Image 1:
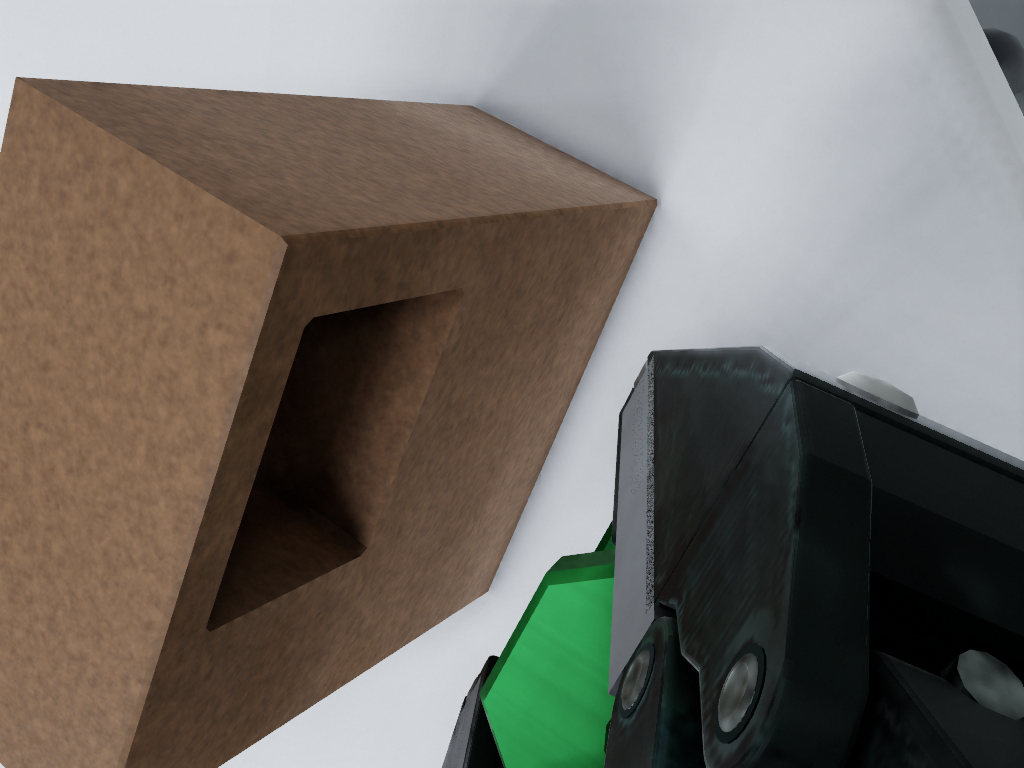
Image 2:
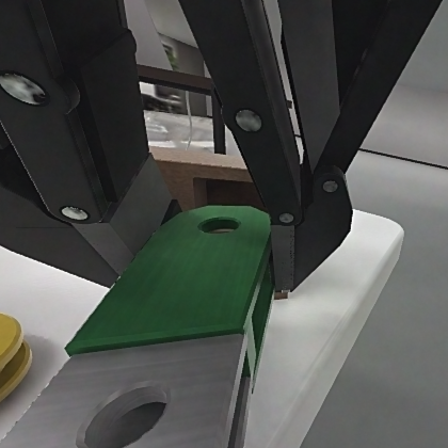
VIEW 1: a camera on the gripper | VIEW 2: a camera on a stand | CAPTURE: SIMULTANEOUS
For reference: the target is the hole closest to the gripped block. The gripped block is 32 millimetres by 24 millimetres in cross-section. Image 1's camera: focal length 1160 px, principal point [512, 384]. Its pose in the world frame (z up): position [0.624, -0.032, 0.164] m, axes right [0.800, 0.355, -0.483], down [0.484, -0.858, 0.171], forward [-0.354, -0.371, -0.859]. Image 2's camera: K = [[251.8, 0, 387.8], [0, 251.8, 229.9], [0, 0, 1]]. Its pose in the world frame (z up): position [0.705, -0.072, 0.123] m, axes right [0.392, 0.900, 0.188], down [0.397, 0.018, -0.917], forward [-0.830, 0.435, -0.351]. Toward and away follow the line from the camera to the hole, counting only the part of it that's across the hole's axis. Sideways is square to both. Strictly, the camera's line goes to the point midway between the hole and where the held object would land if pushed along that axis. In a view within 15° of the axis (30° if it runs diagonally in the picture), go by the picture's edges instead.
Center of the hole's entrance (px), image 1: [340, 454]
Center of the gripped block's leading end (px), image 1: [566, 577]
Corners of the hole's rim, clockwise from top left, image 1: [307, 318], [467, 287], [365, 553], [203, 635]
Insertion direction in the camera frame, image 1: [-0.80, -0.48, 0.35]
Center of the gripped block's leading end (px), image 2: [234, 233]
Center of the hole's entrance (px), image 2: [238, 207]
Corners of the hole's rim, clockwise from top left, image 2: [192, 176], [277, 184], [275, 231], [197, 230]
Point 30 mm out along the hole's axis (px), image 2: [229, 232]
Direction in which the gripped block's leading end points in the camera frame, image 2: [-0.30, -0.48, 0.83]
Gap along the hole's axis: 24.5 mm
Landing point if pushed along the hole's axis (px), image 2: [240, 212]
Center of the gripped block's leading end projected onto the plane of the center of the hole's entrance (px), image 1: [359, 440]
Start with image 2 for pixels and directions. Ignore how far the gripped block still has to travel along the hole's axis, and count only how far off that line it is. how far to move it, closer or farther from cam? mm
closer, 2.2 mm
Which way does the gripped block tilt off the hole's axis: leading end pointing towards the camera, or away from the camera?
Towards
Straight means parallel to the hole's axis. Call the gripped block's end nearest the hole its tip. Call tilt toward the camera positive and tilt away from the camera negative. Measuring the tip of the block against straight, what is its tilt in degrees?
+6°
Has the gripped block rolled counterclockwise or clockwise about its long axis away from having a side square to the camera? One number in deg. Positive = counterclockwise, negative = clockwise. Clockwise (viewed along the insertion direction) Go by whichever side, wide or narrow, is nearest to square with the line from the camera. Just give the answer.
23
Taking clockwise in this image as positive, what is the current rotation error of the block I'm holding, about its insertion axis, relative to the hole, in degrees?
-4°
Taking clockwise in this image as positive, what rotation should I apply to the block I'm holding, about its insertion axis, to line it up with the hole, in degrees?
+4°
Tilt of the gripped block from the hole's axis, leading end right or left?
Right
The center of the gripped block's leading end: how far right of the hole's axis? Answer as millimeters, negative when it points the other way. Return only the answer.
1.5
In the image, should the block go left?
Yes
